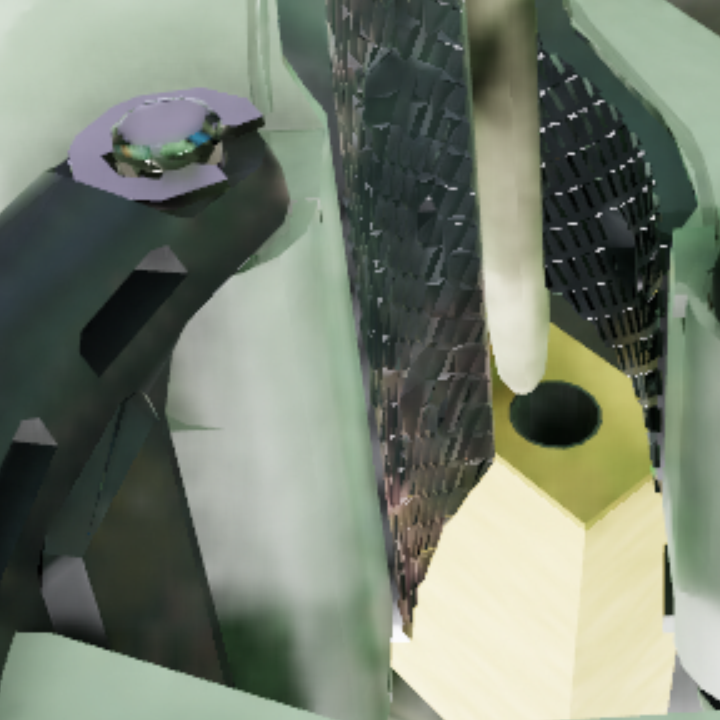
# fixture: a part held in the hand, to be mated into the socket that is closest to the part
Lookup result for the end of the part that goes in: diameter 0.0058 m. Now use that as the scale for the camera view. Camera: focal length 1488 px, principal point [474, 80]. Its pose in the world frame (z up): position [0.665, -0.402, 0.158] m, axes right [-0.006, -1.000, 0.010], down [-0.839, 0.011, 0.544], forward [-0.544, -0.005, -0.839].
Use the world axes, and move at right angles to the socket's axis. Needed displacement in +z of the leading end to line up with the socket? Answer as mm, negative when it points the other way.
2
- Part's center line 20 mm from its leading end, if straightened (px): [531, 218]

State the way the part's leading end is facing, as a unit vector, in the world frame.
[-1.00, -0.06, 0.04]
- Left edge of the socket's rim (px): [511, 410]

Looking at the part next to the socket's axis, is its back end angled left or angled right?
Left

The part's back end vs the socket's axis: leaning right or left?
Left
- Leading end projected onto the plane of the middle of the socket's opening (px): [522, 401]
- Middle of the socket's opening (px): [555, 413]

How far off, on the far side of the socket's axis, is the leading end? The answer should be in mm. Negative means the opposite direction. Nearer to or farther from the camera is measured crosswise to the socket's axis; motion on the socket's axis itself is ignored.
1

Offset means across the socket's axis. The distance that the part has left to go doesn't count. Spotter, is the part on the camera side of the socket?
No

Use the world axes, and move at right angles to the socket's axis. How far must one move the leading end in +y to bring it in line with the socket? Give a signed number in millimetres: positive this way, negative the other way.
-3

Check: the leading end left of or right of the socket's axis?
Left
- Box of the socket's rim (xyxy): [512, 383, 598, 446]
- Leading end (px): [522, 386]
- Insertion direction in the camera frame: [-0.02, 0.84, 0.54]

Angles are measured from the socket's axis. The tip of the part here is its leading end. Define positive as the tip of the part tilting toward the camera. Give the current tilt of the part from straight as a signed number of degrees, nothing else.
2.1

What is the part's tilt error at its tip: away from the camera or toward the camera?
The tip is off by 2.1° toward the camera.
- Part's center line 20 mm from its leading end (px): [511, 213]
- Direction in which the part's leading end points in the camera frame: [0.06, 0.86, 0.51]

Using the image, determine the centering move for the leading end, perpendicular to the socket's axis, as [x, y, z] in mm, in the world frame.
[-0.1, -3.1, 1.6]
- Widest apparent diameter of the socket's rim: 86 px
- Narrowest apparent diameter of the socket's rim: 62 px
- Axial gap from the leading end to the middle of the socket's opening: 2 mm
